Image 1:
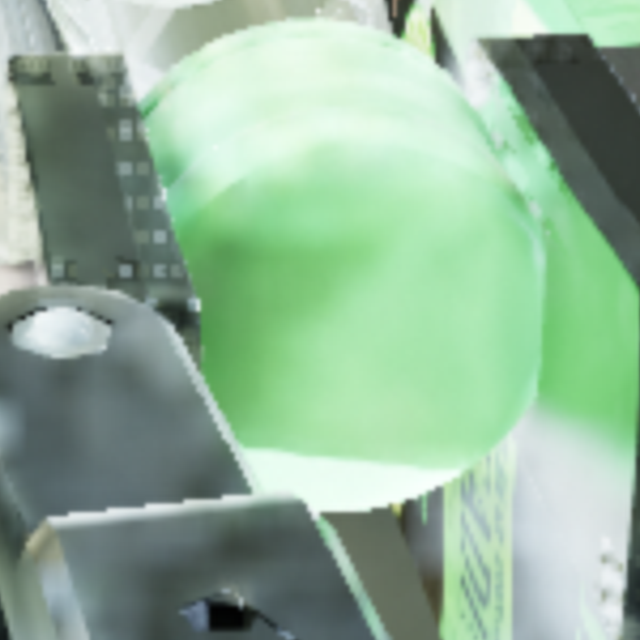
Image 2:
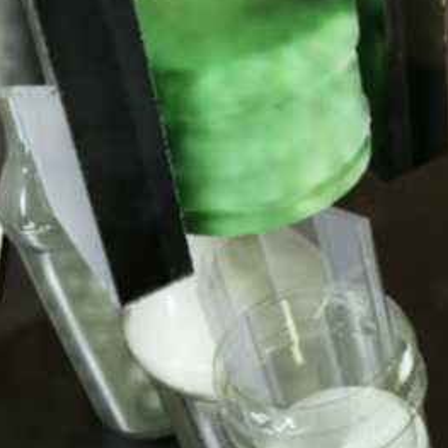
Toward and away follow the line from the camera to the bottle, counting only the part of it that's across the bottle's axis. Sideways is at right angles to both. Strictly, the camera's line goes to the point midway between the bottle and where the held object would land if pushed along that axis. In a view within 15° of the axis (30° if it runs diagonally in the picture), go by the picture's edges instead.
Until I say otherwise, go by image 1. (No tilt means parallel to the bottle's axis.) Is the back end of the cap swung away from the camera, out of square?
No
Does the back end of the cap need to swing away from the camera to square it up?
Yes
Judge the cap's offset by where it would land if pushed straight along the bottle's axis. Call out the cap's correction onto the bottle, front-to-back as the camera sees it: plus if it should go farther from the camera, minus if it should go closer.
-1.8 mm
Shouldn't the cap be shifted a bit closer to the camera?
Yes
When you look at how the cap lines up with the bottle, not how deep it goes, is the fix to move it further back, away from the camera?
No
